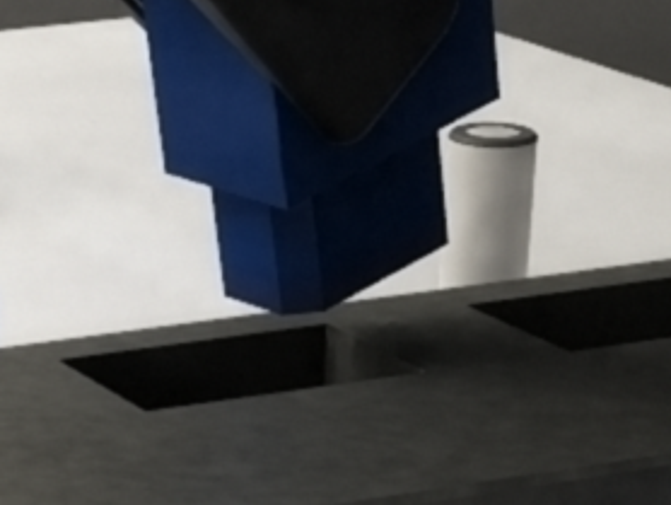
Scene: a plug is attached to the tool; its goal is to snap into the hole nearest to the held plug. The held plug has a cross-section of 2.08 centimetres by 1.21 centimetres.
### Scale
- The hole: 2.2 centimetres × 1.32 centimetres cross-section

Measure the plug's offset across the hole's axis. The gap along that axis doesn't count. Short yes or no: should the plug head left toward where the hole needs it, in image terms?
Yes

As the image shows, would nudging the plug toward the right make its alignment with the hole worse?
Yes

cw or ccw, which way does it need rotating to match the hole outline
cw

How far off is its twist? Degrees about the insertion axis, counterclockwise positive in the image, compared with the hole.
+14

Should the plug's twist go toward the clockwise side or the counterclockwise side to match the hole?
clockwise

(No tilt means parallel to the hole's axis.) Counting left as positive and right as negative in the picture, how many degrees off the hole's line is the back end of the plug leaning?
8°

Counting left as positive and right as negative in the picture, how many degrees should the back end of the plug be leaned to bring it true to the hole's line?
-8°

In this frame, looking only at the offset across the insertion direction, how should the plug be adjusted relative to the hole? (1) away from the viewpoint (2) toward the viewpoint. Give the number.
2

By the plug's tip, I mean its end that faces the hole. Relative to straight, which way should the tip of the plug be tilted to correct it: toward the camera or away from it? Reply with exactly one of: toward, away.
toward

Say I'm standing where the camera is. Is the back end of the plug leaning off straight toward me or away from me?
Toward

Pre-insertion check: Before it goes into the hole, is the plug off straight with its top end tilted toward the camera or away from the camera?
Its top end is tilted 10° toward the camera.
